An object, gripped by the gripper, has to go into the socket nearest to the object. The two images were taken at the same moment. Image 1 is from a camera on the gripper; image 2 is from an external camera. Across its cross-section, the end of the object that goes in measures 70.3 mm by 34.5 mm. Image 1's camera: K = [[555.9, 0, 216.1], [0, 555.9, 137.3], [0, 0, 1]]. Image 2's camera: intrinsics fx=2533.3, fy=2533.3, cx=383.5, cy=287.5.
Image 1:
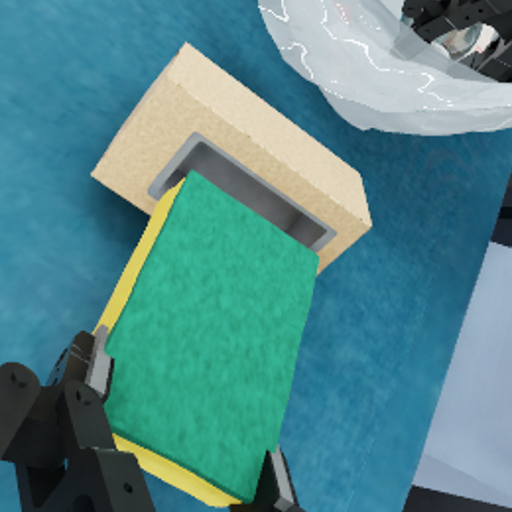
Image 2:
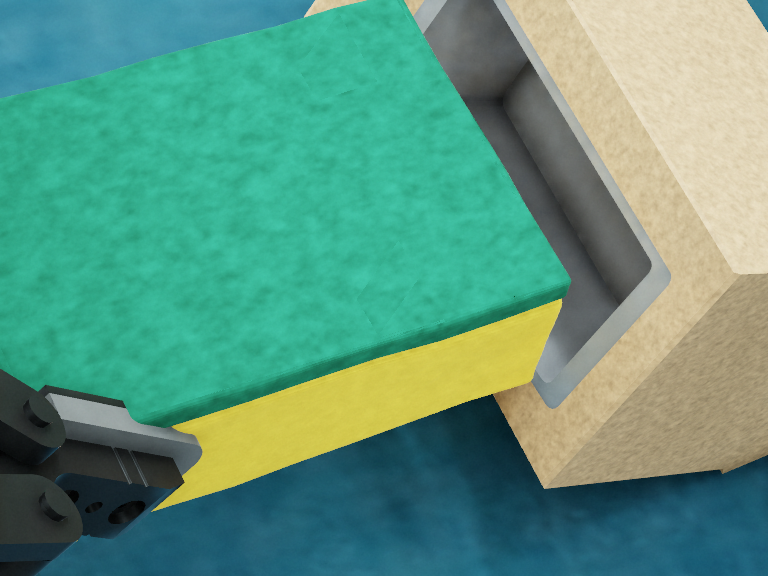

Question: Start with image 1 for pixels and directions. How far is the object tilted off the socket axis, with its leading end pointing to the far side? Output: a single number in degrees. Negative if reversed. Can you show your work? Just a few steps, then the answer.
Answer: Leading end at (238, 225)
50 mm back along its center line: (200, 326)
If it were straight, that would be at (226, 304)
The difference has a component of 33.3 px to the far side
At about 2.0 px/mm, that's 33.3 / 2.0 = 16.6 mm
Its back end leans asin(16.6 / 50) = 19° that way, so its leading end points to the near side
Answer: -19
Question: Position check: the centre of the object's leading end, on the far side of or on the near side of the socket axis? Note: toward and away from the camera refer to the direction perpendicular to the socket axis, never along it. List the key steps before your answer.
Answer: Image 1: leading end at (238, 225), socket at (240, 212)
Image 2: leading end at (470, 184), socket at (507, 176)
Let g be the gap along the axis, d the offset away from image 1's camera, and s the offset to the right in image 1
s ≈ -0.4 mm
In image 1 it looks 6.0 mm out along the axis: 0.56 g + 0.83 d = 6.0
In image 2 it looks 1.4 mm across the axis (down is positive): 0.95 d + 0.32 s = 1.4
Solving: g = 8.3 mm, d = 1.6 mm
Answer: Far side
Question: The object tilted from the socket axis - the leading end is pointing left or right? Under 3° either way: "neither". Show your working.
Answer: Leading end at (238, 225)
50 mm back along its center line: (200, 326)
If it were straight, that would be at (226, 304)
The difference has a component of 23.8 px left
At about 2.66 px/mm, that's 23.8 / 2.66 = 8.9 mm
Its back end leans asin(8.9 / 50) = 10° that way, so its leading end points right
Answer: Right
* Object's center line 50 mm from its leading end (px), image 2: (221, 259)
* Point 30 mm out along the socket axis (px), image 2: (382, 177)
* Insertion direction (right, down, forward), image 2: [0.77, -0.03, 0.64]
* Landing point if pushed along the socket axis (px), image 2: (504, 184)
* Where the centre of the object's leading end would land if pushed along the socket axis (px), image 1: (239, 215)
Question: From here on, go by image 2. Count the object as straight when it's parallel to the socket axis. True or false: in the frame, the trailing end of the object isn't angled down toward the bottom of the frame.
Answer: False
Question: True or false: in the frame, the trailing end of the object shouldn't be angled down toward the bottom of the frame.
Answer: True
